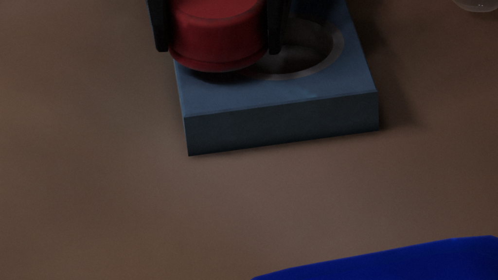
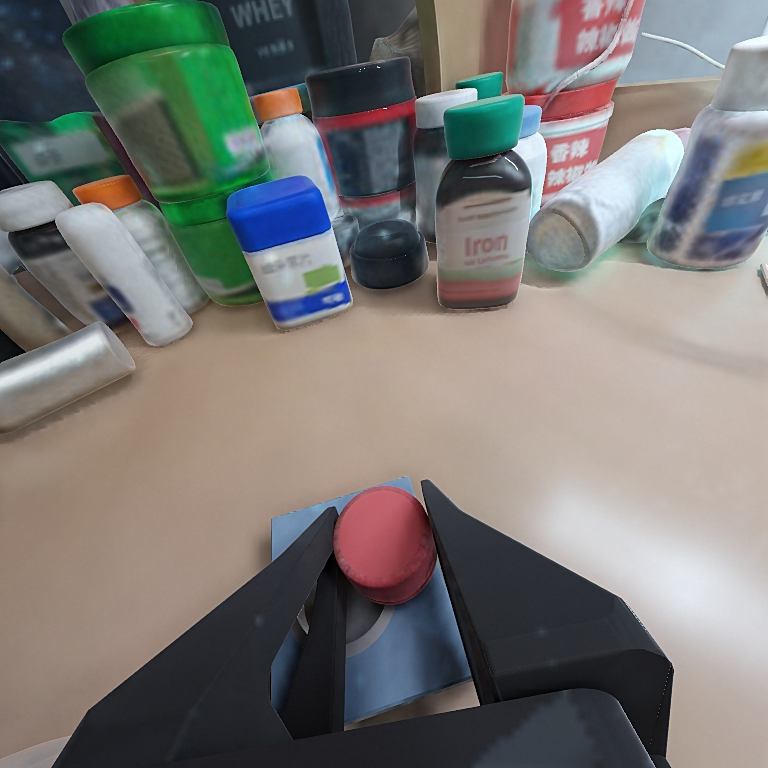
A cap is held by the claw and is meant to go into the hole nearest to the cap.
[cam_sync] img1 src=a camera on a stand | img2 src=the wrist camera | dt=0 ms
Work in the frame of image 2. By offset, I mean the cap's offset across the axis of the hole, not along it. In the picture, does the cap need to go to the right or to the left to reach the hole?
It needs to go to the left.
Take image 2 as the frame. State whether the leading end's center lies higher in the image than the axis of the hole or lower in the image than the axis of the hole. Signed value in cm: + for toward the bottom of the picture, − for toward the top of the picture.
-0.83
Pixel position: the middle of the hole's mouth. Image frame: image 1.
(280, 45)
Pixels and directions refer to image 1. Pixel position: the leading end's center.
(218, 44)
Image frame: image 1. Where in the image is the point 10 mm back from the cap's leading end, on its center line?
(217, 17)
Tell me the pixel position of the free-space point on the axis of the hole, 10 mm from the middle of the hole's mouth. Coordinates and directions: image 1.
(279, 18)
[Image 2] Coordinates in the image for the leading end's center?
(390, 550)
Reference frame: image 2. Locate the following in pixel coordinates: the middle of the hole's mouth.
(340, 584)
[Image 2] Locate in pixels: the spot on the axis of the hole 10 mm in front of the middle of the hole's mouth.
(332, 576)
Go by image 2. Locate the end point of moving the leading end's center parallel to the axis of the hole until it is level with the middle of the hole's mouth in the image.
(393, 555)
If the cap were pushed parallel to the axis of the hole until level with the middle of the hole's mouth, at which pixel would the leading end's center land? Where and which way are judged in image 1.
(220, 59)
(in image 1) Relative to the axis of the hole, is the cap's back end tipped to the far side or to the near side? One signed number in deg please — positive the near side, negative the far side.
1
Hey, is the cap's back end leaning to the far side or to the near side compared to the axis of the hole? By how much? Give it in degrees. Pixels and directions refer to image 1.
1° to the near side
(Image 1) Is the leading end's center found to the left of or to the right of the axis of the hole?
left
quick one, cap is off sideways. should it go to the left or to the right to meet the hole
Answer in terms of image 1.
to the right
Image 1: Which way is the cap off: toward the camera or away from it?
Toward the camera, 5.1 mm.
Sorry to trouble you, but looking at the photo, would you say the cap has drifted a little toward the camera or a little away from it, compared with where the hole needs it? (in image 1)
toward
